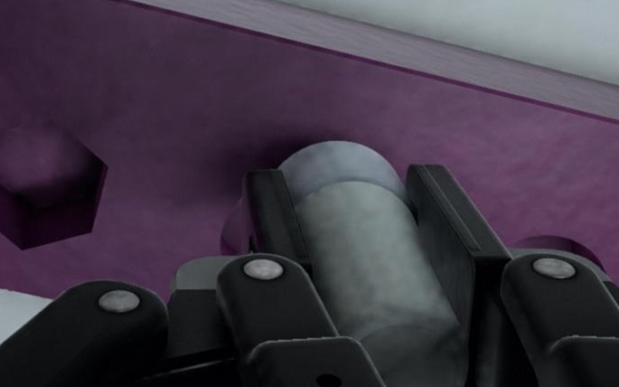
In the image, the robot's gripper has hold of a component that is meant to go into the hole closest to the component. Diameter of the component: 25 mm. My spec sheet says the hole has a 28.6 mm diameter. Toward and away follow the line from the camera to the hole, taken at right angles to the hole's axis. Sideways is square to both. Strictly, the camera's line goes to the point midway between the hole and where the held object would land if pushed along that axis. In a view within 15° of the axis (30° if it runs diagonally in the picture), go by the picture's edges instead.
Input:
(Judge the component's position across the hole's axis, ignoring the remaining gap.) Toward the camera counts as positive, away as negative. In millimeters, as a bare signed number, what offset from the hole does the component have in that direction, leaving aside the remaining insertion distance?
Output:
12.3
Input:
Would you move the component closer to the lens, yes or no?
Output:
No
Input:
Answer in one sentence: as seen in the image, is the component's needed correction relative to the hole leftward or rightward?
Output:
Its needed correction is leftward.
